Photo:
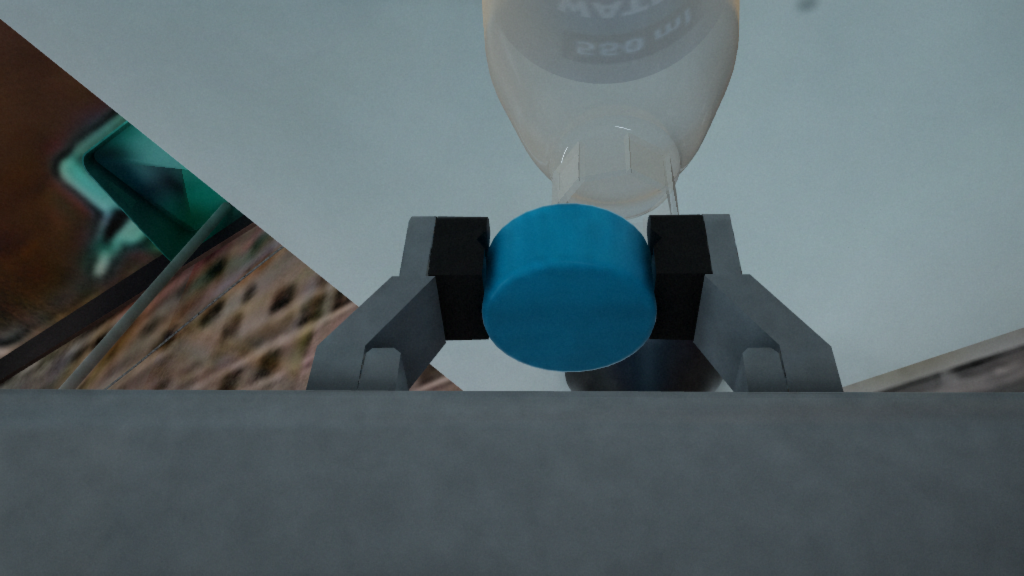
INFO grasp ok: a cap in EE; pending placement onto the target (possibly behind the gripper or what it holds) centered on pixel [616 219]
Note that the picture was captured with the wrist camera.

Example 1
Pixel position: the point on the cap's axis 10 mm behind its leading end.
[568, 301]
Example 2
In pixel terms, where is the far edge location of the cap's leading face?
[570, 314]
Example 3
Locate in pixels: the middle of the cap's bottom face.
[568, 261]
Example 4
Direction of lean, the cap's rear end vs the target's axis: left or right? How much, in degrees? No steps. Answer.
1° right
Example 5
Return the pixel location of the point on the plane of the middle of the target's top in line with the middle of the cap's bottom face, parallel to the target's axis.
[569, 217]
